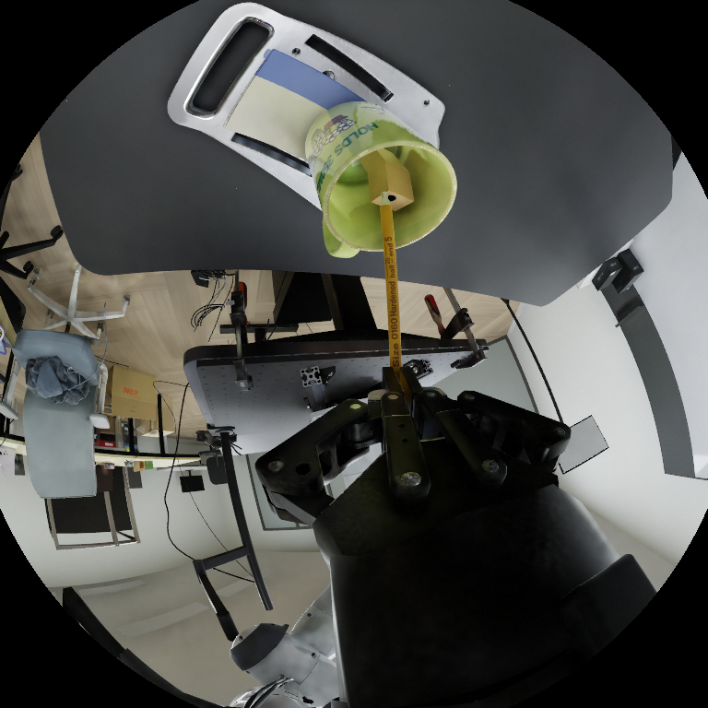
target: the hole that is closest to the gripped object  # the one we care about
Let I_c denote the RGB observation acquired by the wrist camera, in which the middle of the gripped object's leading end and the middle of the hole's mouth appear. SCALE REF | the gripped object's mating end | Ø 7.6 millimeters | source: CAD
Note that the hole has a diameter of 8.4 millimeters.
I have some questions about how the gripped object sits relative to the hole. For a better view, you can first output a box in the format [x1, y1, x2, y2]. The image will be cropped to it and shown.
[320, 140, 420, 240]
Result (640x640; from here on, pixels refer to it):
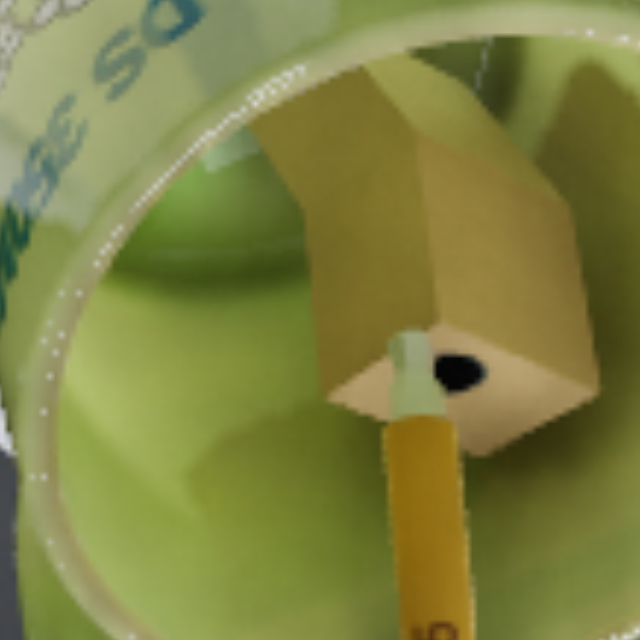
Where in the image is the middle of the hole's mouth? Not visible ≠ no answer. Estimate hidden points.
(445, 374)
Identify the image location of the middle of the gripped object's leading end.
(410, 336)
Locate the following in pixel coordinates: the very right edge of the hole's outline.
(483, 371)
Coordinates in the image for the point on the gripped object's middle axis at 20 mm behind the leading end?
(427, 503)
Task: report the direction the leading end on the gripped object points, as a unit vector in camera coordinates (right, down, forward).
[-0.06, -0.99, -0.12]
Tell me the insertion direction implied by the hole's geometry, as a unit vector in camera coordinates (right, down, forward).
[-0.05, -1.00, -0.02]
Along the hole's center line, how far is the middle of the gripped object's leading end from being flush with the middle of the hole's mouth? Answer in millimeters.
1.9 mm
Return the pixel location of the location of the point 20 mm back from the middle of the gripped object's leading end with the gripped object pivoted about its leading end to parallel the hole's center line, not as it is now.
(427, 495)
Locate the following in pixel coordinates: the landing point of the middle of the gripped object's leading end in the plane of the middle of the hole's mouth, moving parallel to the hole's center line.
(408, 322)
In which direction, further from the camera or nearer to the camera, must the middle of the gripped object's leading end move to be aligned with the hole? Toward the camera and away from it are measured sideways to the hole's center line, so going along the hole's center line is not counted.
Further
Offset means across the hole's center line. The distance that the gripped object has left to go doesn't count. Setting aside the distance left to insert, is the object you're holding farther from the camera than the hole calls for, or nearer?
Nearer
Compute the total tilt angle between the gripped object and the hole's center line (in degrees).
6
